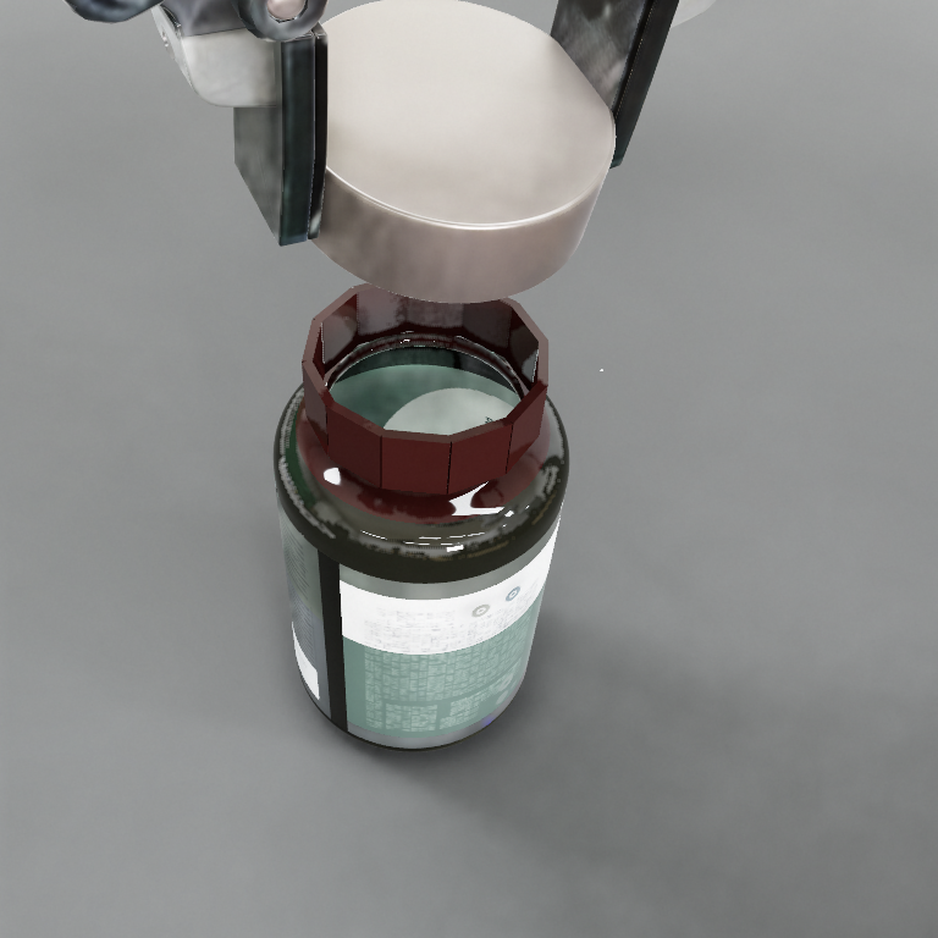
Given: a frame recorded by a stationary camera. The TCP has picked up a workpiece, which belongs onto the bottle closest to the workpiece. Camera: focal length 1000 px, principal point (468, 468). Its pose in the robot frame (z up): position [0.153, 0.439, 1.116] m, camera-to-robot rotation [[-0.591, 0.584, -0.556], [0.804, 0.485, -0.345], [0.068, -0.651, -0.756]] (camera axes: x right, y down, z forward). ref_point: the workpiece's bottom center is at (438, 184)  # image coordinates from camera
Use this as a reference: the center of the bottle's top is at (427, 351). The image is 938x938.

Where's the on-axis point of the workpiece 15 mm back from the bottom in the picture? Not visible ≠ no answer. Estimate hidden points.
(451, 117)

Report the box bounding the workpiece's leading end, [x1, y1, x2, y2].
[283, 81, 587, 304]

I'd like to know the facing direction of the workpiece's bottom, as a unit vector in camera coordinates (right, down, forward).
[-0.17, 0.50, 0.85]

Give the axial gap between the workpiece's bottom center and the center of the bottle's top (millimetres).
30.1 mm

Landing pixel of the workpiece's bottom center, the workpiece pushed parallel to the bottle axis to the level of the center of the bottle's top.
(432, 314)

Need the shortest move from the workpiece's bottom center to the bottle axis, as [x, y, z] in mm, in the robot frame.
[9.1, 5.9, 0.0]

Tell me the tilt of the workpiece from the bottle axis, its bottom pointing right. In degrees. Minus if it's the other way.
-5.8

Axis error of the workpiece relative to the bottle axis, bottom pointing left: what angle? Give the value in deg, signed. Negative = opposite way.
5.8

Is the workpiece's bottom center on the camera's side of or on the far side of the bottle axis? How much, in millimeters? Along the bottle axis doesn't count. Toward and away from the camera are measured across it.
far side, 10.8 mm

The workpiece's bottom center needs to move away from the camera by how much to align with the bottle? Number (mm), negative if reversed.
-10.8

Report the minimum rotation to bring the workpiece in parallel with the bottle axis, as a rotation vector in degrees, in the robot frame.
[10, -5, 0]

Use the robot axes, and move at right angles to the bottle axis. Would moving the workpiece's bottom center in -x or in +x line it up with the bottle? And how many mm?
+x, 9.1 mm

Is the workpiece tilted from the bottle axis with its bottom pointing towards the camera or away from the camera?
away

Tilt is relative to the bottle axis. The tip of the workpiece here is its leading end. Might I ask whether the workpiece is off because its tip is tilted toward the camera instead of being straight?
No
